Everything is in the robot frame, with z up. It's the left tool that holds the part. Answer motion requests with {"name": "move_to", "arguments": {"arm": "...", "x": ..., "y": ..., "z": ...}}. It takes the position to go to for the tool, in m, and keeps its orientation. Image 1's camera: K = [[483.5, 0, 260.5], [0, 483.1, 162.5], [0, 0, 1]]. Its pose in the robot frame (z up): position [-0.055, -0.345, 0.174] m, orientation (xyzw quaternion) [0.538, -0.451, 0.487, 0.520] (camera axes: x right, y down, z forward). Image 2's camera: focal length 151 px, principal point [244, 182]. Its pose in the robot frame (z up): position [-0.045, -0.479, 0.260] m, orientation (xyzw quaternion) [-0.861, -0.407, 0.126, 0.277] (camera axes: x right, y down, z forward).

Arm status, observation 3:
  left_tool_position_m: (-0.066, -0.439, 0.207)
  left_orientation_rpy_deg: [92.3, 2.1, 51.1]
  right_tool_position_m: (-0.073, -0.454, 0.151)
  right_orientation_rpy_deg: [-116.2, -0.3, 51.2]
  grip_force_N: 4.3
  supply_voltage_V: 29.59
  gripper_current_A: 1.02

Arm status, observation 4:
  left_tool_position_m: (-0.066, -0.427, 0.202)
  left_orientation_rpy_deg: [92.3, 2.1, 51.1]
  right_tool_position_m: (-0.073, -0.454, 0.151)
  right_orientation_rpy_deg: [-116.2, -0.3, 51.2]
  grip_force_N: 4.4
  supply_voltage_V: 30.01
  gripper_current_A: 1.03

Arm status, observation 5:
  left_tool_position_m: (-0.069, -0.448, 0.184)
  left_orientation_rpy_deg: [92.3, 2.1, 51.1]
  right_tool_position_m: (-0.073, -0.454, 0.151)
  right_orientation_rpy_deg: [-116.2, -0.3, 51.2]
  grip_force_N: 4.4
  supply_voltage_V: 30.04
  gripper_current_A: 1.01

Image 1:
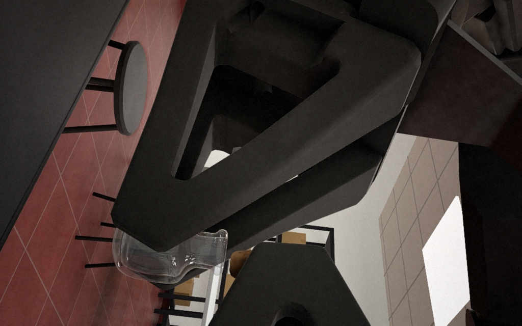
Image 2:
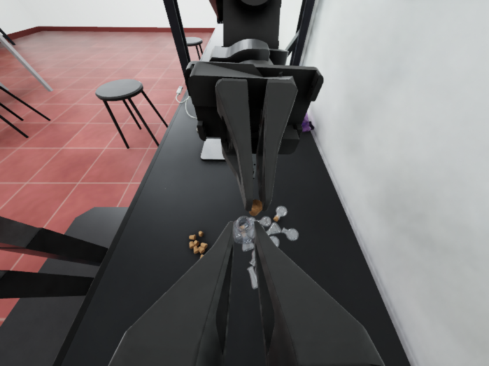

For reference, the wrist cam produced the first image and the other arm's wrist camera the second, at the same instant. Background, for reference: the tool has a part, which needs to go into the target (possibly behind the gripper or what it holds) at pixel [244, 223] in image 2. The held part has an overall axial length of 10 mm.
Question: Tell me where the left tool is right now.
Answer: (-0.069, -0.448, 0.184)
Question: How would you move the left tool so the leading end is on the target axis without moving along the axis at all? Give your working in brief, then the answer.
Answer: Now at (-0.069, -0.448, 0.184)
Move by (0.001, -0.008, 0.000)
x: -0.069 + 0.001 = -0.068
y: -0.448 - 0.008 = -0.456
z: 0.184 + 0.000 = 0.184
=> {"name": "move_to", "arguments": {"arm": "left", "x": -0.068, "y": -0.456, "z": 0.184}}
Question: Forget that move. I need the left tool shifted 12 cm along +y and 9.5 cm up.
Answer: {"name": "move_to", "arguments": {"arm": "left", "x": -0.069, "y": -0.328, "z": 0.279}}
